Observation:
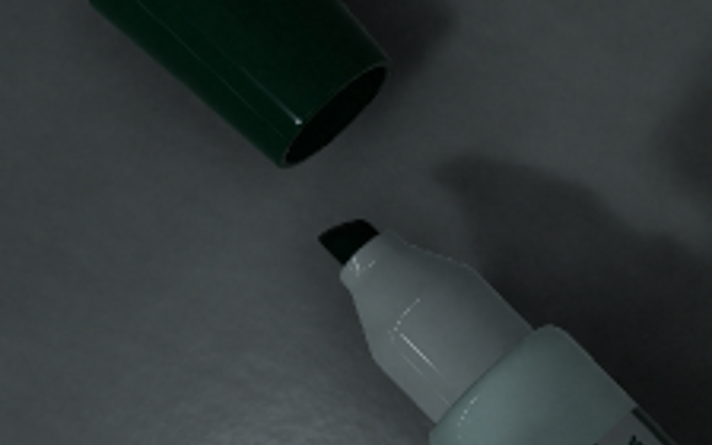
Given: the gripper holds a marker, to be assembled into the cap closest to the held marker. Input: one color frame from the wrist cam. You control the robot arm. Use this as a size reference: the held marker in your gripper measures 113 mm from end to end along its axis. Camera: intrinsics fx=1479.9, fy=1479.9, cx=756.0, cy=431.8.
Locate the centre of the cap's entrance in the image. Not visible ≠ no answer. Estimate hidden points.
(336, 115)
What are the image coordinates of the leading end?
(327, 225)
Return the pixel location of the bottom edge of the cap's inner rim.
(287, 162)
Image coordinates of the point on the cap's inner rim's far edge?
(345, 126)
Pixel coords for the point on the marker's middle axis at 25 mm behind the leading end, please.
(508, 410)
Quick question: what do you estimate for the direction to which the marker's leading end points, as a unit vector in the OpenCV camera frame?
[-0.70, -0.72, -0.04]
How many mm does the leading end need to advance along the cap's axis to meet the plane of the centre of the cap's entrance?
8 mm
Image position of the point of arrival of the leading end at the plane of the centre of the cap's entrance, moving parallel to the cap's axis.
(270, 168)
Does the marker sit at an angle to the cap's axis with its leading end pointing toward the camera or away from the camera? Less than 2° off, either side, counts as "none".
away
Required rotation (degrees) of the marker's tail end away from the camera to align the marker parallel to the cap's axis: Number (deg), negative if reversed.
5
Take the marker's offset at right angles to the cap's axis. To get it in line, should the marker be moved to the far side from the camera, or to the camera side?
To the far side from the camera, 3 mm.
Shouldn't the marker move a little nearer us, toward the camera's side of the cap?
No
